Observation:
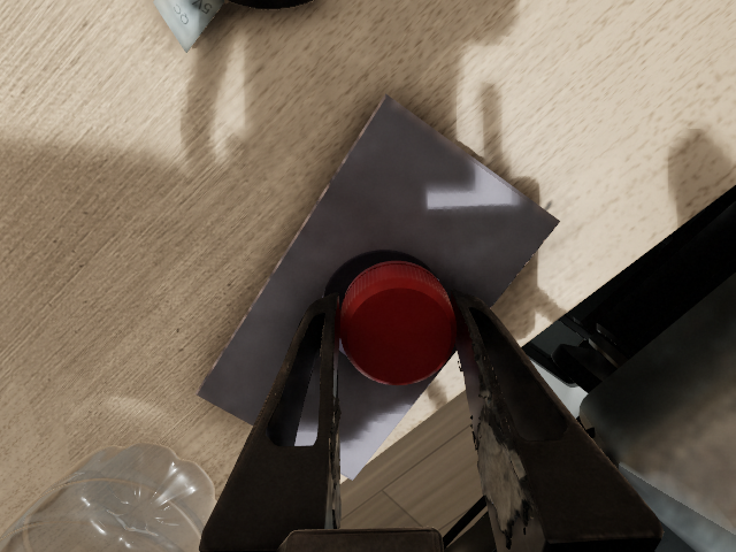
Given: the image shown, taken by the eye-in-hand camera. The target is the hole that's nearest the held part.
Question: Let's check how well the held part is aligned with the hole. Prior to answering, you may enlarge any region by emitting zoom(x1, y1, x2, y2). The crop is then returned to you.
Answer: zoom(280, 180, 550, 450)
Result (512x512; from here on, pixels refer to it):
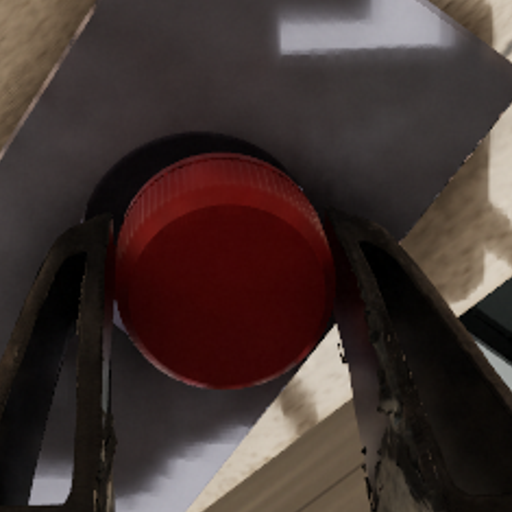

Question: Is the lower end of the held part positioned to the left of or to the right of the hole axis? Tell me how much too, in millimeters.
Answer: 3.3 mm right
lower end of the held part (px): [219, 250]
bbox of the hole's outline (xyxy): [78, 131, 315, 354]
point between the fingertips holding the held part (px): [220, 242]
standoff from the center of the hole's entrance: 1.5 mm
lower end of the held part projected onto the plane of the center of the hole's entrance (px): [218, 246]
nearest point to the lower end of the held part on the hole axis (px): [197, 251]
